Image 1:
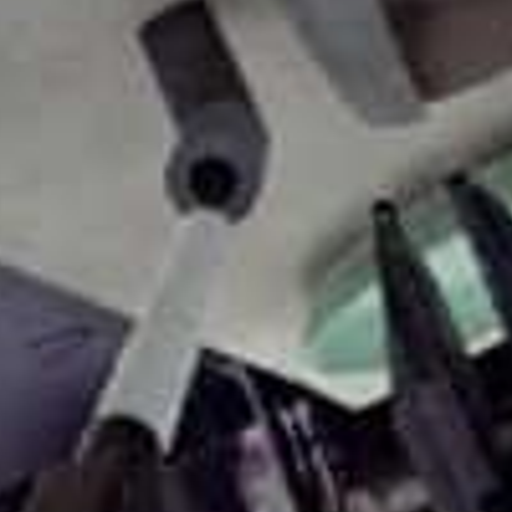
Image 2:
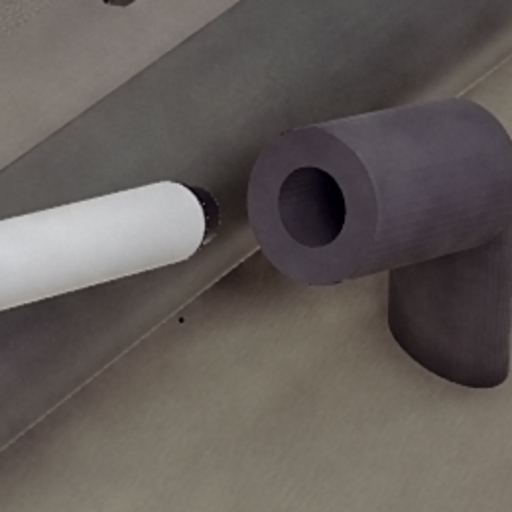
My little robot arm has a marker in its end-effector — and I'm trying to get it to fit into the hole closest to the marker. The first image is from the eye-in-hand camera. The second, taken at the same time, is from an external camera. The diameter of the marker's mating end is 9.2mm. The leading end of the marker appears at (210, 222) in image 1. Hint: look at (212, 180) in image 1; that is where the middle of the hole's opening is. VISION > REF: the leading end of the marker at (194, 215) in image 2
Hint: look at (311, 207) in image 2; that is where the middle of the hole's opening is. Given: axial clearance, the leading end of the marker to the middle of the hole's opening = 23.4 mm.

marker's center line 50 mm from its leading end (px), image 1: (158, 360)
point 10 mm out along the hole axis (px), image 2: (263, 218)
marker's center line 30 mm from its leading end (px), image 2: (52, 252)
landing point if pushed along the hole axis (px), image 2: (309, 188)
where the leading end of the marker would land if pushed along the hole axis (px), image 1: (222, 186)
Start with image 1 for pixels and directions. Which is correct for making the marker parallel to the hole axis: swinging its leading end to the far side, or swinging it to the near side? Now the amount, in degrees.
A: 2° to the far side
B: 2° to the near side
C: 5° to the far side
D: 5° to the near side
C
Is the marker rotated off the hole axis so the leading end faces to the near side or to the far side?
near side
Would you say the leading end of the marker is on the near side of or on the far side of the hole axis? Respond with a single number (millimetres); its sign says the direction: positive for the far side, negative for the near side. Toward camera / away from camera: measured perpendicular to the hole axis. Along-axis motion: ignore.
+0.3
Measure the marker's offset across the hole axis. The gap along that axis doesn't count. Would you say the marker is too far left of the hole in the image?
No
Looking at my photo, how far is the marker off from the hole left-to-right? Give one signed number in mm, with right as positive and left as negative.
+2.2 mm
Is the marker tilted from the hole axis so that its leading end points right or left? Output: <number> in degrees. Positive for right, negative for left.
+1
